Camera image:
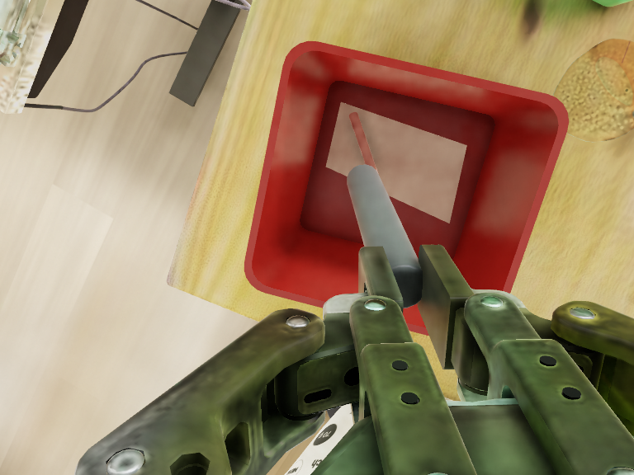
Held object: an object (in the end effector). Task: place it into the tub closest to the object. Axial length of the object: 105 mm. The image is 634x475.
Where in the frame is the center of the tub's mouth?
[394, 201]
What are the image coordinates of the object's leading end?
[362, 179]
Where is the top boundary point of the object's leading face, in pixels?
[363, 163]
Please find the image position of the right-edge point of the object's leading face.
[378, 178]
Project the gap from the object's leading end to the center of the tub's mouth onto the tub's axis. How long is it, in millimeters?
Unclear from nearly end-on: probably 0 to 16 mm. A side view would help.
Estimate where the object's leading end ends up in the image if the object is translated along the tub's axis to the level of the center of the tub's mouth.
[362, 177]
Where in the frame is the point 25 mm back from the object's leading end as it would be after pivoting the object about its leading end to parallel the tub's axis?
[360, 187]
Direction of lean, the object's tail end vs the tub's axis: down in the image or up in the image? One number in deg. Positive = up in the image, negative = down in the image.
-10
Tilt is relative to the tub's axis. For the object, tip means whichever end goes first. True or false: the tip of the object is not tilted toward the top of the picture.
False
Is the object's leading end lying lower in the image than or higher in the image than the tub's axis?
Higher
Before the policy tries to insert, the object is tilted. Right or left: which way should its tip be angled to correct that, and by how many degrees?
Right, 9 degrees
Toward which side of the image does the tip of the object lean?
Left
